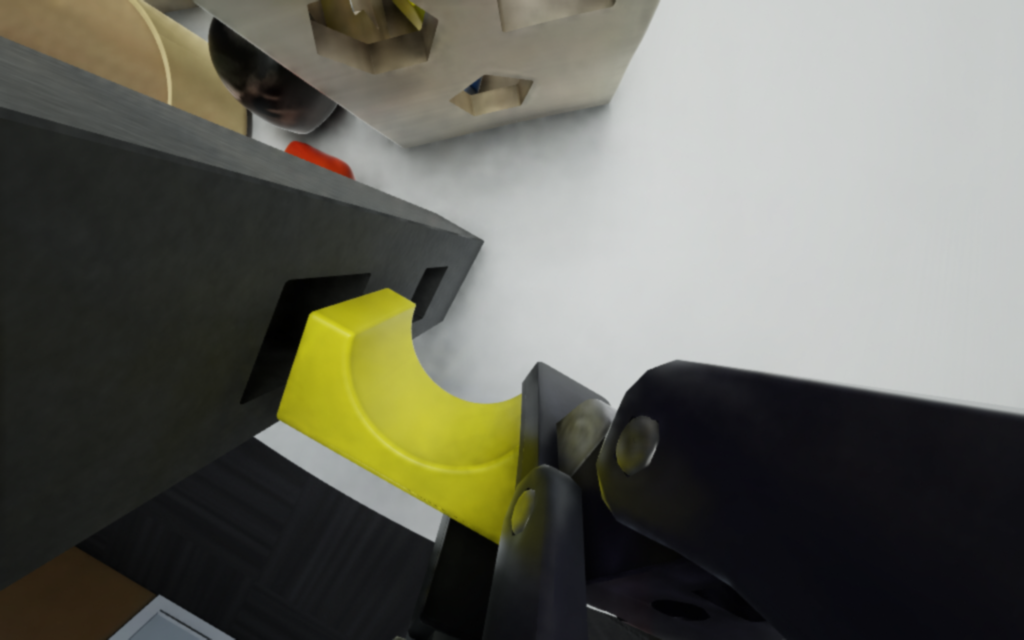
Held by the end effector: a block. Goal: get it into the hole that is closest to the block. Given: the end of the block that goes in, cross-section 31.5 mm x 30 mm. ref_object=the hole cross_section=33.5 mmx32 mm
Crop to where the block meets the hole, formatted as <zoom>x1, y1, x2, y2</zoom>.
<zoom>60, 60, 530, 530</zoom>
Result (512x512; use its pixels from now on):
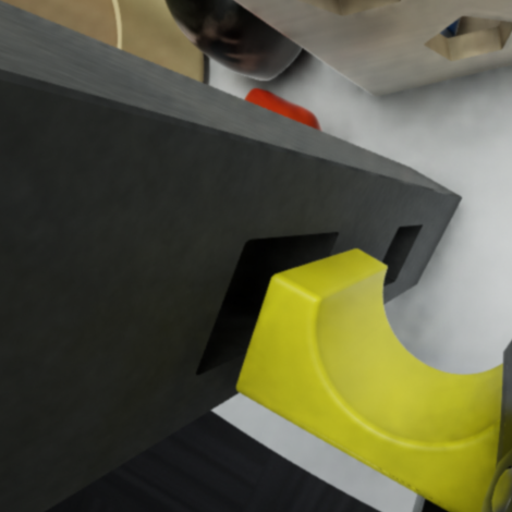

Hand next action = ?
Twist the block 5° clockwise, as seen from its rear end. Then guide it straight in.

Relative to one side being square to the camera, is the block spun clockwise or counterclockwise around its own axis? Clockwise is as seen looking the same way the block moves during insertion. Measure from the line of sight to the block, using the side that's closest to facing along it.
counterclockwise
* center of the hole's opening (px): (278, 294)
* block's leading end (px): (301, 310)
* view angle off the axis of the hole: 65°
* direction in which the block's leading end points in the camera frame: [-0.87, -0.49, 0.01]
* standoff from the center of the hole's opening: 0.64 cm
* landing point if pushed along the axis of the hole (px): (277, 296)
